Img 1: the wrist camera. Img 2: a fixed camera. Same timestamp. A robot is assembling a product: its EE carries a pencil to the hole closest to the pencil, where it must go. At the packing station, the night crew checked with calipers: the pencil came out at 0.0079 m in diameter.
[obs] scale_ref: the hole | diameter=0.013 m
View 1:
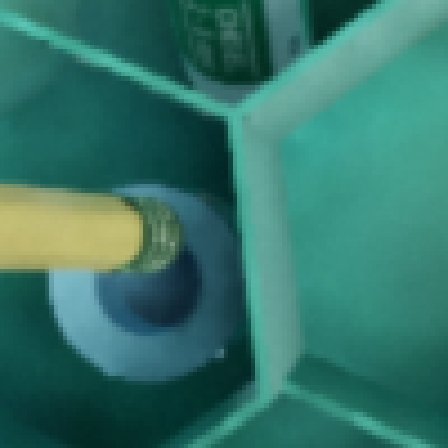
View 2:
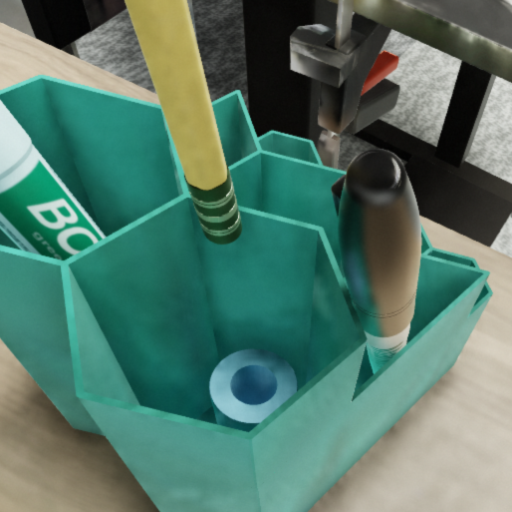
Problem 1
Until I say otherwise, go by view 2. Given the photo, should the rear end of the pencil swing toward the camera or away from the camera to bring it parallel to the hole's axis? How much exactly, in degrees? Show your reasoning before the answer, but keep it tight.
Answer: If it were straight, the pencil would be seen about 47° from end-on
It's seen about 39° from end-on
Its rear end leans 47 - 39 = 8° toward the camera, so its leading end points away from the camera
Answer: 8° away
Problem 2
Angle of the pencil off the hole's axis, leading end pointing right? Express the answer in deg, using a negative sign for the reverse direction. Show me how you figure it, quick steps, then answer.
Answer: Leading end at [223, 229]
30 mm back along its center line: [183, 91]
If it were straight, that would be at [202, 71]
The difference has a component of 21.2 px left
At about 7.04 px/mm, that's 21.2 / 7.04 = 3.0 mm
Its rear end leans asin(3.0 / 30) = 6° that way, so its leading end points right
Answer: 6
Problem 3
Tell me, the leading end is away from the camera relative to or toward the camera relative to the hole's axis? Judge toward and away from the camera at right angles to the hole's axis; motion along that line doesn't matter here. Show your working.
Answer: Leading end at [223, 229], hole at [254, 384]
Gap along the axis ≈ 49.2 mm
Pushed straight in, it lands at [240, 363]
Its miss has a component of 22.3 px away from the camera
Scale that way ≈ 3.01 px/mm
Offset = 22.3 / 3.01 = 7.4 mm
Answer: away
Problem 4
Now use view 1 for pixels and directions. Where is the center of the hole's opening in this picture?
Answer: [147, 282]
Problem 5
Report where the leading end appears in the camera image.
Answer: [148, 235]
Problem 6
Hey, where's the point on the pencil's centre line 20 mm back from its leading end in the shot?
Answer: [91, 232]
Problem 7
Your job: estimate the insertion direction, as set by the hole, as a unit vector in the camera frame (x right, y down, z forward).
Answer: [0.26, 0.03, 0.97]
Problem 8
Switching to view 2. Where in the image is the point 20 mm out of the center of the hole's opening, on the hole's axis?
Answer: [250, 343]
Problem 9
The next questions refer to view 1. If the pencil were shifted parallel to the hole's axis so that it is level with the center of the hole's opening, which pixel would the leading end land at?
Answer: [189, 233]
